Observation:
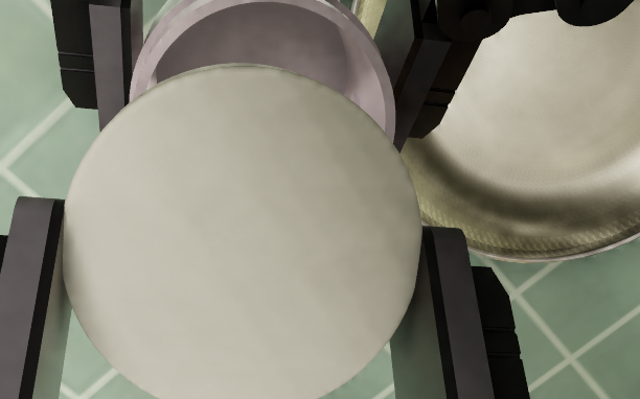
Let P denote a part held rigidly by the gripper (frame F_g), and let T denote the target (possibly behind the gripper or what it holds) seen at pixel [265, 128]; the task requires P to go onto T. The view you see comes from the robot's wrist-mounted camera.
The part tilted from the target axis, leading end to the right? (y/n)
No

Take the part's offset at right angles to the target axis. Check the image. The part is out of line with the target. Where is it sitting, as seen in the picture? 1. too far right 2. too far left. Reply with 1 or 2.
2

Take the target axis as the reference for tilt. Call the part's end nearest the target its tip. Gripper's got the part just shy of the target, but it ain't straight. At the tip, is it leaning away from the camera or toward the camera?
Away

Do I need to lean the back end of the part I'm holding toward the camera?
No.

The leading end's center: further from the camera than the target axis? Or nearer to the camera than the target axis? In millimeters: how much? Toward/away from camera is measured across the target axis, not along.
11 mm further

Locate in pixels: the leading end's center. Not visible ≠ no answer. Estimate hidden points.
(241, 233)

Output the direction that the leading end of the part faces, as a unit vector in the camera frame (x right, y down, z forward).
[-0.12, -0.26, 0.96]

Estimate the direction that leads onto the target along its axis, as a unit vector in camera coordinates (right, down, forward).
[-0.10, -0.42, 0.90]

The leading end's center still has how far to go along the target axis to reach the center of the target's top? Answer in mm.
16 mm

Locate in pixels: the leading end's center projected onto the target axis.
(272, 158)

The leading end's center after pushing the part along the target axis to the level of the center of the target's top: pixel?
(237, 196)
